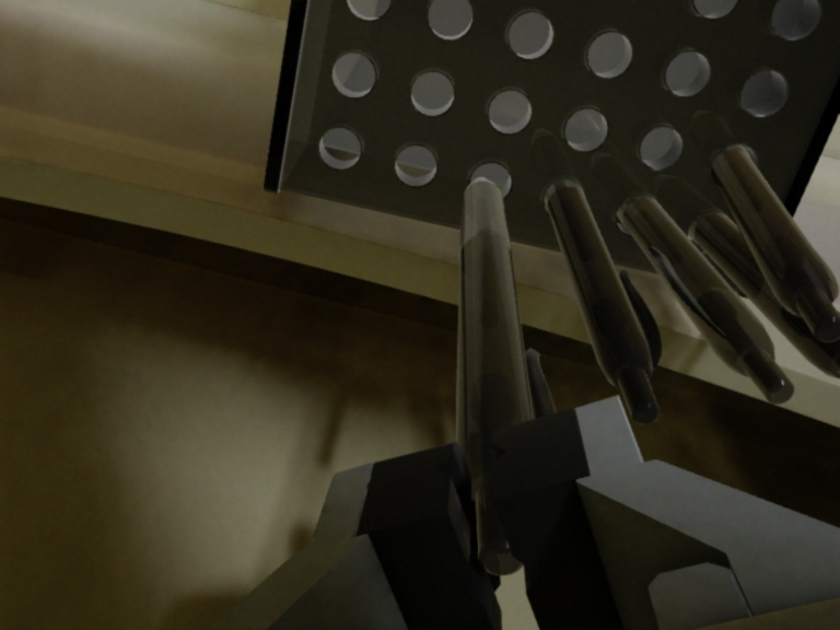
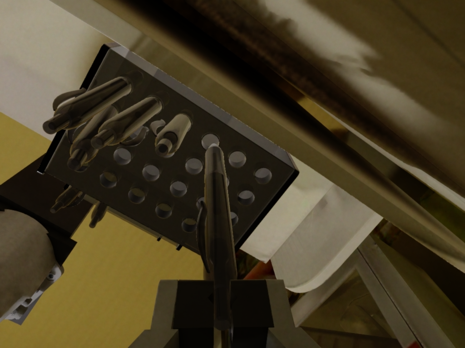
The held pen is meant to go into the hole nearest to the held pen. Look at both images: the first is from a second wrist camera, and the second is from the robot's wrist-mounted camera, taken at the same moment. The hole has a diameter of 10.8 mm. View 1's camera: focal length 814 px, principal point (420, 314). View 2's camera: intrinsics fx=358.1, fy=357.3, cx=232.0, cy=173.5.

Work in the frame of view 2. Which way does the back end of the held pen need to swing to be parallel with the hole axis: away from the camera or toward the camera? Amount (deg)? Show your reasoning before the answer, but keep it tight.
If it were straight, the held pen would be seen about 17° from end-on
It's seen about 19° from end-on
Its back end leans 19 - 17 = 2° away from the camera, so its leading end points toward the camera
So: 2 degrees toward
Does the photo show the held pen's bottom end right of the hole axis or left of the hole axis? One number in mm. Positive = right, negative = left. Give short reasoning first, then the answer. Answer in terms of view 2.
Leading end at (213, 145), hole at (210, 142)
Gap along the axis ≈ 2.0 mm
Pushed straight in, it lands at (213, 144)
Its miss has a component of 3.6 px right
Scale that way ≈ 1.61 px/mm
Offset = 3.6 / 1.61 = 2.2 mm
So: +2.2
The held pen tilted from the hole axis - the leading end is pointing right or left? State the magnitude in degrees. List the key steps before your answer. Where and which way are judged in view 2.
Leading end at (213, 145)
50 mm back along its center line: (215, 178)
If it were straight, that would be at (213, 175)
The difference has a component of 2.1 px right
At about 2.04 px/mm, that's 2.1 / 2.04 = 1.0 mm
Its back end leans asin(1.0 / 50) = 1° that way, so its leading end points left
So: 1 degree left
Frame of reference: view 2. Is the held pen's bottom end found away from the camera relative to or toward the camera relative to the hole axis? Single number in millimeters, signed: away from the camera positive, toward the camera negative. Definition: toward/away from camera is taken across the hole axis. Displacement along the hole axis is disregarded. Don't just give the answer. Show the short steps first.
View 2: leading end at (213, 145), hole at (210, 142)
View 1: leading end at (481, 183), hole at (490, 183)
Let g be the gap along the axis, d the offset away from view 2's camera, and s the offset to the right in view 2
s ≈ 2.2 mm
In view 2 it looks 1.9 mm out along the axis: 0.29 g + 0.96 d - 0.02 s = 1.9
In view 1 it looks -0.6 mm out along the axis: 0.3 g - 0.95 d + 0.11 s = -0.6
Solving: g = 1.8 mm, d = 1.5 mm
So: +1.5
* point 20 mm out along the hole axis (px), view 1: (495, 207)
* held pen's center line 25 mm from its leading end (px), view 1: (482, 212)
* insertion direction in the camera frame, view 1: [0.03, -0.44, 0.90]
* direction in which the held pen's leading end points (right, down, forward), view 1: [0.05, -0.43, 0.90]
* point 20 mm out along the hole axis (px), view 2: (209, 152)
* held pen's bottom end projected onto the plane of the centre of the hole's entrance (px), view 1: (481, 180)
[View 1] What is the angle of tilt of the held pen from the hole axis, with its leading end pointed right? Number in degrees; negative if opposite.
+1
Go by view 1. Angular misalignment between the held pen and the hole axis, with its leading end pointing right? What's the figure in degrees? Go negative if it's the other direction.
+1
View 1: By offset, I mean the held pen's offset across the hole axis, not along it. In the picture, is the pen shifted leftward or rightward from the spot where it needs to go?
It's shifted leftward.
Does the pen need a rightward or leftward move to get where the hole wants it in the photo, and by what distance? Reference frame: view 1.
Rightward, 2.4 mm
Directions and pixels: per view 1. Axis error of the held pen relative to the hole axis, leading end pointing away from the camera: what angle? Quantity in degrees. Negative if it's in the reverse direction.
+1
